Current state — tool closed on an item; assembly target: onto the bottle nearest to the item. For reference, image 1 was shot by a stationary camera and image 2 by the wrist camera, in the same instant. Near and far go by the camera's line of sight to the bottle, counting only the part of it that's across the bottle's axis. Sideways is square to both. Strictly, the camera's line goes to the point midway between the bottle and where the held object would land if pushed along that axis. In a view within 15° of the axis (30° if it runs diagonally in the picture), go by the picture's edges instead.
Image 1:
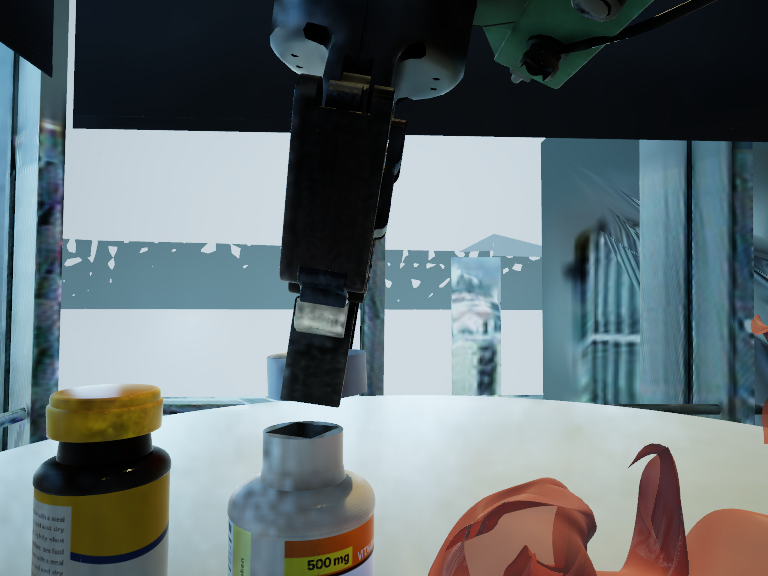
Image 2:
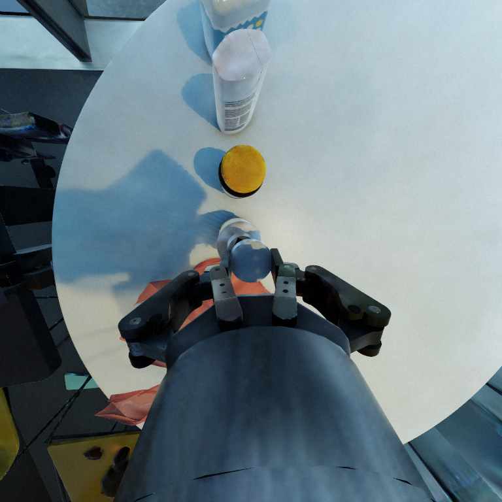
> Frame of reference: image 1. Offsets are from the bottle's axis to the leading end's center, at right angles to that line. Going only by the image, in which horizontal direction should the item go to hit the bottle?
Leftward
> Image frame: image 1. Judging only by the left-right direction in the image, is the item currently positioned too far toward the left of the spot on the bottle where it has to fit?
No
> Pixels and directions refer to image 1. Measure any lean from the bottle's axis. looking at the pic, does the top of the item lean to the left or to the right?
left
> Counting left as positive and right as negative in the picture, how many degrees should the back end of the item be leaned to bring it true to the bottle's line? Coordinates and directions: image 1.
-3°
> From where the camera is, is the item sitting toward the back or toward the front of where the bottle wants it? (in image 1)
back
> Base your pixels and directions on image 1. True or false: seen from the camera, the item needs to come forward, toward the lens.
True
